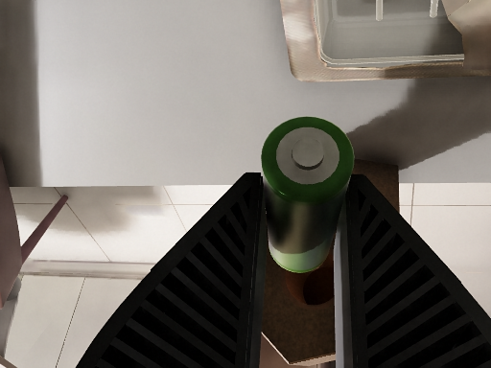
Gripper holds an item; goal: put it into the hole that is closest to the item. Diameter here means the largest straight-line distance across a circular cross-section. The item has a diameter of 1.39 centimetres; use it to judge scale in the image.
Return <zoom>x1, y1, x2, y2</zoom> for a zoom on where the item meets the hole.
<zoom>180, 130, 390, 340</zoom>
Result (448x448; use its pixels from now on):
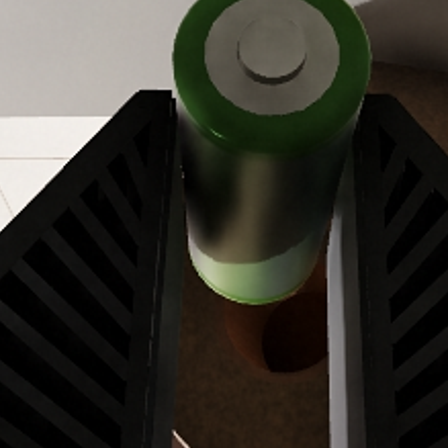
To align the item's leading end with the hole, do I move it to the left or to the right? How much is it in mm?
0 mm
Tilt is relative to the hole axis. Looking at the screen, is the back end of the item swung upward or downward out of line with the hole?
upward
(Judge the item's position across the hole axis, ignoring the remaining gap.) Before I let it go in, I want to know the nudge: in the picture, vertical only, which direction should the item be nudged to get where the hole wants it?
Down
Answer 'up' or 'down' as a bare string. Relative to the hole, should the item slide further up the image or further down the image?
down
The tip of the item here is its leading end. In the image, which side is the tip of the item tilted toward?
Left
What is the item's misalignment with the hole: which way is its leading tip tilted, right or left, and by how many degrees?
Left, 11 degrees
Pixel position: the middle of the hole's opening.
(283, 311)
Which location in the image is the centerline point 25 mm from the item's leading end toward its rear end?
(261, 165)
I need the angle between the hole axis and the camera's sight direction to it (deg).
12°
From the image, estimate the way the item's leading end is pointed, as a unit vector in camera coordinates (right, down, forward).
[0.06, 0.37, 0.93]
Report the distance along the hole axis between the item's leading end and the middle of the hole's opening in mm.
Hard to tell when looking along the axis: probably 12 to 29 mm. A look from the side would help.
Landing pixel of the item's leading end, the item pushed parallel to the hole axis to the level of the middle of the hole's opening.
(285, 282)
